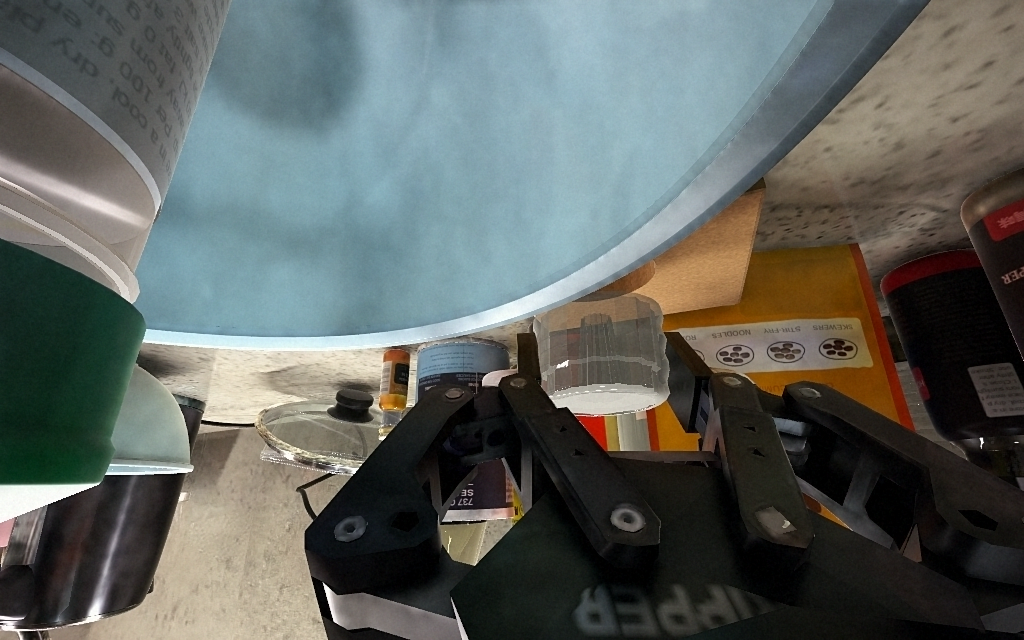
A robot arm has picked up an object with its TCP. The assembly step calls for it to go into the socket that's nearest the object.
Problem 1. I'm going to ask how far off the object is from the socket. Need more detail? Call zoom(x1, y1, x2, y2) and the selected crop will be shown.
zoom(440, 170, 740, 470)
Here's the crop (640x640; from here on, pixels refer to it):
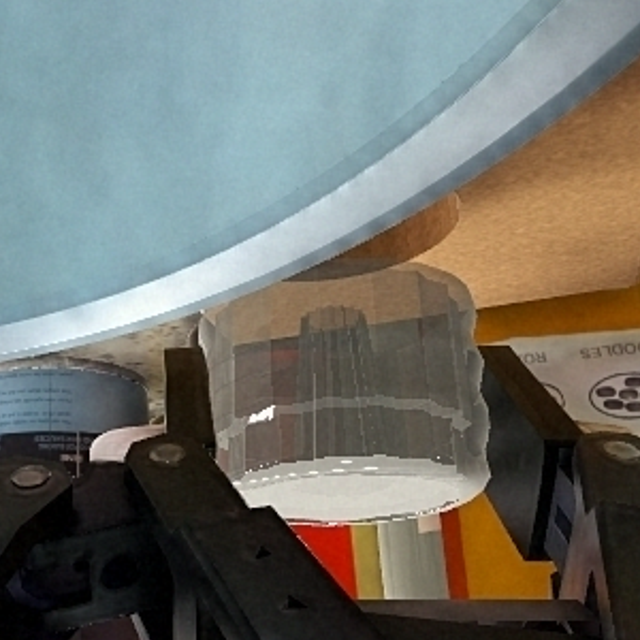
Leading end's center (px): [332, 316]
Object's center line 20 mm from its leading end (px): [341, 419]
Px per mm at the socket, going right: 5.2
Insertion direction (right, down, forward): [-0.02, -0.93, 0.37]
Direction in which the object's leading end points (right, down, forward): [0.00, -0.92, 0.40]
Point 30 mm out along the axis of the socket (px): [338, 373]
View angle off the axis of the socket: 64°
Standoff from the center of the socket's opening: 19.5 mm
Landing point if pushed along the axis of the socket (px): [323, 223]

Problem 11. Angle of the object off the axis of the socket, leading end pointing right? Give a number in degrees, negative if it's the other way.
1

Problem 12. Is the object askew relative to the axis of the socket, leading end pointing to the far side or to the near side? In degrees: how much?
Far side, 2°

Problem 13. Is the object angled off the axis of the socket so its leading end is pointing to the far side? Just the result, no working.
Yes

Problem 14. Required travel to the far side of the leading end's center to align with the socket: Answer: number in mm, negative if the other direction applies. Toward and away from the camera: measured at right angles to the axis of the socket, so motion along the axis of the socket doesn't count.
2.7

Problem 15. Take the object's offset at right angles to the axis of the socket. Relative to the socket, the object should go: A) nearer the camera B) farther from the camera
B
